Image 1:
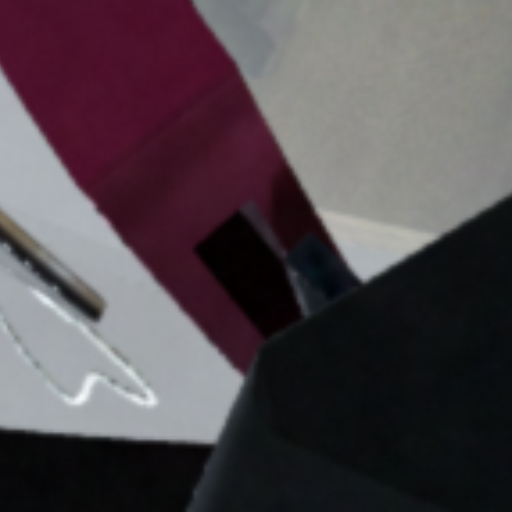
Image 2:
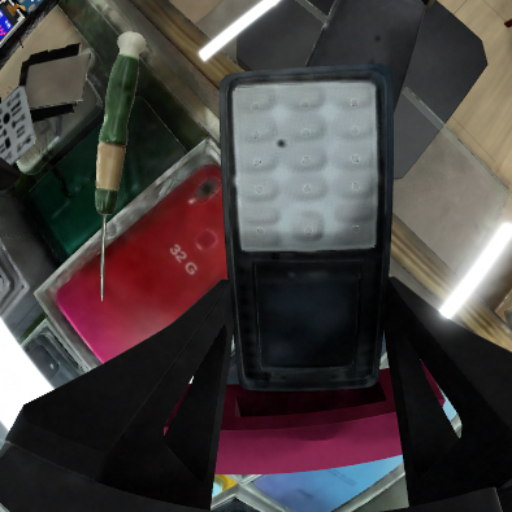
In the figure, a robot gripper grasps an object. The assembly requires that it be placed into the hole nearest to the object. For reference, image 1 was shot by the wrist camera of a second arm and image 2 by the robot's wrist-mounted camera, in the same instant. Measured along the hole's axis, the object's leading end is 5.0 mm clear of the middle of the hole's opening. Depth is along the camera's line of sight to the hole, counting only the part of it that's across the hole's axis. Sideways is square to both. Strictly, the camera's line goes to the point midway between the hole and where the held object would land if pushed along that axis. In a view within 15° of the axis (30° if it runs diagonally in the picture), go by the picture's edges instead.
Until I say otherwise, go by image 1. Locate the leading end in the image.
[316, 308]

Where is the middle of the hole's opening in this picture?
[274, 296]

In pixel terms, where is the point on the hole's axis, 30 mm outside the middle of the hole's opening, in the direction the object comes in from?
[431, 471]

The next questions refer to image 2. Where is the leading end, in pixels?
[308, 387]

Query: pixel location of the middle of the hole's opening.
[310, 402]

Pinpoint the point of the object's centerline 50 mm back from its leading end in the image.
[306, 274]

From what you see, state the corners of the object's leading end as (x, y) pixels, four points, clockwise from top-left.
[244, 381], [371, 379], [373, 388], [242, 390]

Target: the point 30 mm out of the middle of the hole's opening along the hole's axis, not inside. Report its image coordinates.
[308, 348]

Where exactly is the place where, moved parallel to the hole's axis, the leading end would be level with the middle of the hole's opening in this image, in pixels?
[308, 395]

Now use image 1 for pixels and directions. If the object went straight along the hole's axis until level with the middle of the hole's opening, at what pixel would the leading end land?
[292, 279]

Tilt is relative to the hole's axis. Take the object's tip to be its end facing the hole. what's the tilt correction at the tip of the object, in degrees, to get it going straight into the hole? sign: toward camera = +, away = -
-2°

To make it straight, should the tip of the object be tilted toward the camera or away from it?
The tip should be tilted 2° away from the camera.

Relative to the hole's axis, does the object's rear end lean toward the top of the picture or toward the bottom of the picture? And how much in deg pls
up, 5 degrees

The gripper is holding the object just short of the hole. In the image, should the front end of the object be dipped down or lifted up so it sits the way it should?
up

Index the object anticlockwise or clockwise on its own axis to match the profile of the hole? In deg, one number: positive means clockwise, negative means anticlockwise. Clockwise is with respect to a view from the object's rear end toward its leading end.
-6

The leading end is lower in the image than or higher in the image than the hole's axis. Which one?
higher
